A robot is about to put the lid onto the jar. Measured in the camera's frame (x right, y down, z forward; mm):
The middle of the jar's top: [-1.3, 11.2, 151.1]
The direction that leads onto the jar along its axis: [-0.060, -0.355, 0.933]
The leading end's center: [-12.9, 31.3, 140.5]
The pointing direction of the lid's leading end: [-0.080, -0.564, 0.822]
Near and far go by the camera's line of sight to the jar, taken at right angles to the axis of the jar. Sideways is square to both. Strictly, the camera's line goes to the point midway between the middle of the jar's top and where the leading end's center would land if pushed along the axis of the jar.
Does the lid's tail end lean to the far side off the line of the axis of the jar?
yes
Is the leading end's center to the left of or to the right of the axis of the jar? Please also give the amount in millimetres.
13 mm left
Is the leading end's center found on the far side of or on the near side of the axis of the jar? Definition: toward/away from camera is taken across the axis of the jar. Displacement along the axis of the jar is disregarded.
far side
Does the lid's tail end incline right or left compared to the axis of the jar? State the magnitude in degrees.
1 degree right
